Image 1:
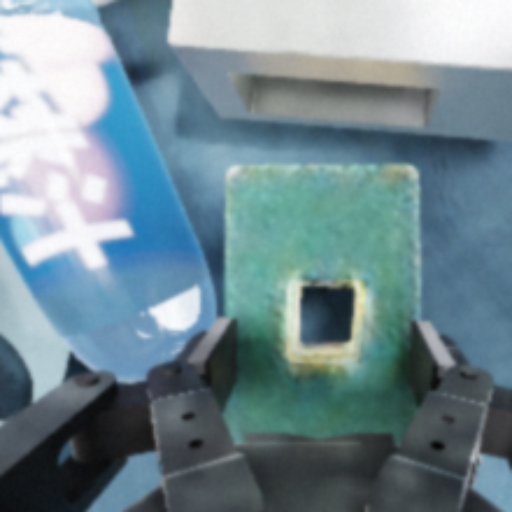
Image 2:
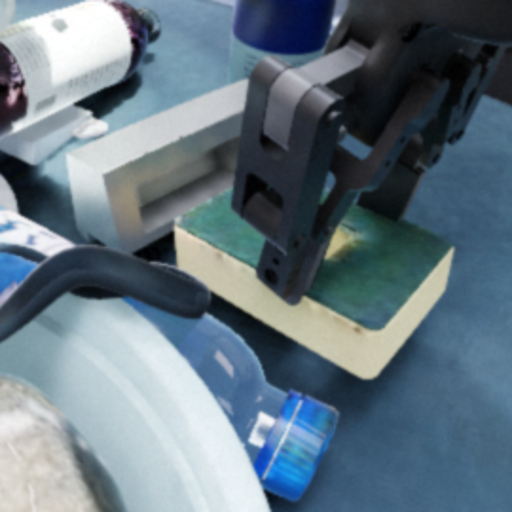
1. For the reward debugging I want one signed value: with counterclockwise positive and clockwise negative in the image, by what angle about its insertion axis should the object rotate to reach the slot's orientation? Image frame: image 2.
3°
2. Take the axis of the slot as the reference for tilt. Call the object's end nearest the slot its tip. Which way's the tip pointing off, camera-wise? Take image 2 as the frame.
Toward the camera.
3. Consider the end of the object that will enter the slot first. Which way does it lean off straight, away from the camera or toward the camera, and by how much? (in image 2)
Toward the camera, 8°
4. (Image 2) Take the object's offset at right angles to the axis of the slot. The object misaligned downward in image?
Yes
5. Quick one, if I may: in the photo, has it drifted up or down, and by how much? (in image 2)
Down, 9 mm
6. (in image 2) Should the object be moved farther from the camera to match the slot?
No
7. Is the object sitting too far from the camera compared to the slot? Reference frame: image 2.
Yes
